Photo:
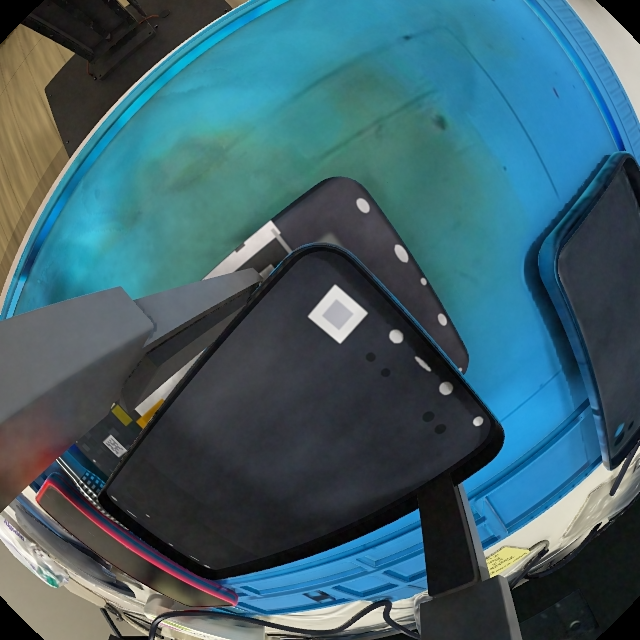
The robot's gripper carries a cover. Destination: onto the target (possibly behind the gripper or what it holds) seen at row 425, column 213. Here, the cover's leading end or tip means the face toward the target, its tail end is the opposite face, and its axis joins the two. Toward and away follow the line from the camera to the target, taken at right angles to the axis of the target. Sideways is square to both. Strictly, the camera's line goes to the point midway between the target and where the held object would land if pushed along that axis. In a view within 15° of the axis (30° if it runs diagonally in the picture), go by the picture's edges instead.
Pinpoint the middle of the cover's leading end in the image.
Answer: (235, 490)
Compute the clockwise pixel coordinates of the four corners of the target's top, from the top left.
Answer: (64, 433), (346, 161), (478, 369), (173, 528)
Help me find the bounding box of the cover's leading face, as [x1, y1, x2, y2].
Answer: [107, 239, 493, 567]
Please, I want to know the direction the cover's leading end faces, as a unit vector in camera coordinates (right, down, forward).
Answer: [0.09, -0.28, 0.96]
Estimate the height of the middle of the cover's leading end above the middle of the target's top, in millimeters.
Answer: 9
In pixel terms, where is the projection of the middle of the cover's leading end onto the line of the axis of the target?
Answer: (205, 443)
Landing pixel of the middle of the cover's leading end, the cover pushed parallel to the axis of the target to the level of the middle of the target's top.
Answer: (240, 472)
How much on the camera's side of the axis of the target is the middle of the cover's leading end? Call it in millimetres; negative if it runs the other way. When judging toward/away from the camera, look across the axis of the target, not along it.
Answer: -19
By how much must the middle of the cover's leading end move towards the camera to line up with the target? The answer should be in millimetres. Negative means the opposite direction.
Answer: 19
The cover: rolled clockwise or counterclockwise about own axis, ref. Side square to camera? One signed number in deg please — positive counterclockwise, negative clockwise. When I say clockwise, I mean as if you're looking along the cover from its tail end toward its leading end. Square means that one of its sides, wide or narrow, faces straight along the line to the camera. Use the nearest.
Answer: -21
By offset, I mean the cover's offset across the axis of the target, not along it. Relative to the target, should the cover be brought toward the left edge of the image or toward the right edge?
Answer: It should be brought toward the left edge.
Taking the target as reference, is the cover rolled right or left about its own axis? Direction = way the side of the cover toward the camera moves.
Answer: Left
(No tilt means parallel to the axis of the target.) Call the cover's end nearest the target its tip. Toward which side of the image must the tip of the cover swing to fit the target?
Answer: Left
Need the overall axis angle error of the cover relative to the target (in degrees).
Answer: 7
